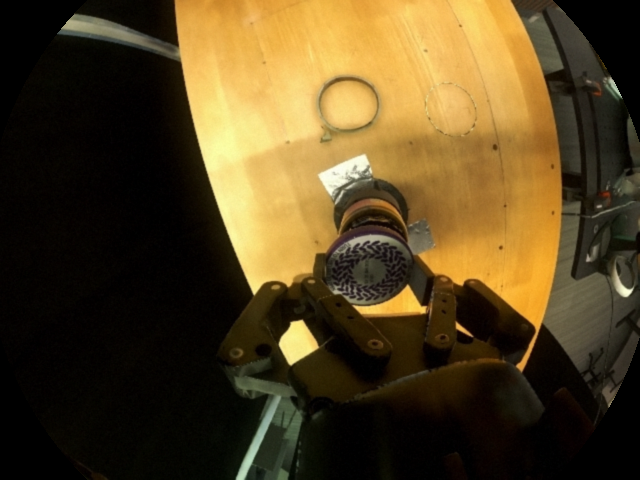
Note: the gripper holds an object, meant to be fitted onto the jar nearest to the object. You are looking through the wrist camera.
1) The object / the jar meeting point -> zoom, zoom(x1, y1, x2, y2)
zoom(290, 180, 440, 330)
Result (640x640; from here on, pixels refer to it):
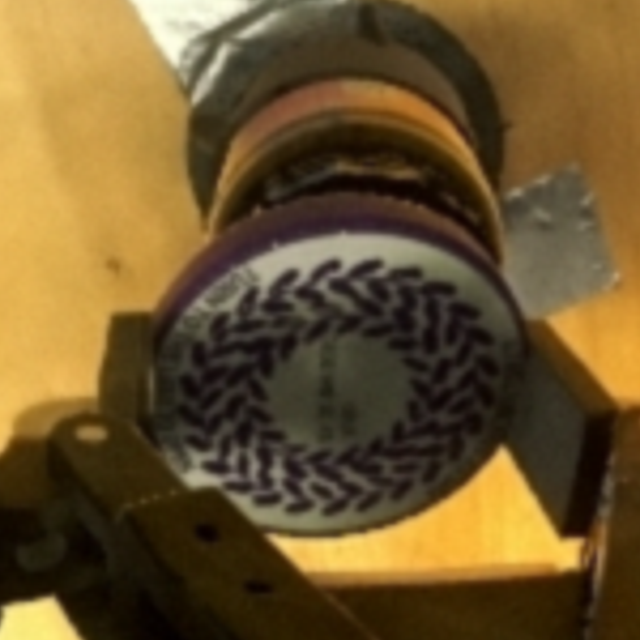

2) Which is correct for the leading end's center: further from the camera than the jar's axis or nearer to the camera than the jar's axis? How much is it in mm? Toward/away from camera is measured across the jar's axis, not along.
nearer, 4.6 mm

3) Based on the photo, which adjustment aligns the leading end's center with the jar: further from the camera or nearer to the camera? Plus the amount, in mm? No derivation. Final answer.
further, 4.6 mm

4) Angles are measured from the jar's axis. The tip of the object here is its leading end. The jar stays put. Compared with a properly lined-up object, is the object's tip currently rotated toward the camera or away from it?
The tip is rotated 10° toward the camera.

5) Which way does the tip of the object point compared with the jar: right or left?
Left

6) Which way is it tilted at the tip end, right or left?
left

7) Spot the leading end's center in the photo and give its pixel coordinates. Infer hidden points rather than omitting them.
[332, 365]

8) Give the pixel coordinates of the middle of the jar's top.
[359, 314]

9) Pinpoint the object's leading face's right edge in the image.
[514, 338]

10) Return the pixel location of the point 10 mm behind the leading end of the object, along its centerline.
[340, 400]

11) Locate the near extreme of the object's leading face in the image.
[323, 193]

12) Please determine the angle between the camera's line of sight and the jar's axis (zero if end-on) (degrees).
24°

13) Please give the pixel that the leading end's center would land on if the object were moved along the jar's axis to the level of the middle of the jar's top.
[330, 294]
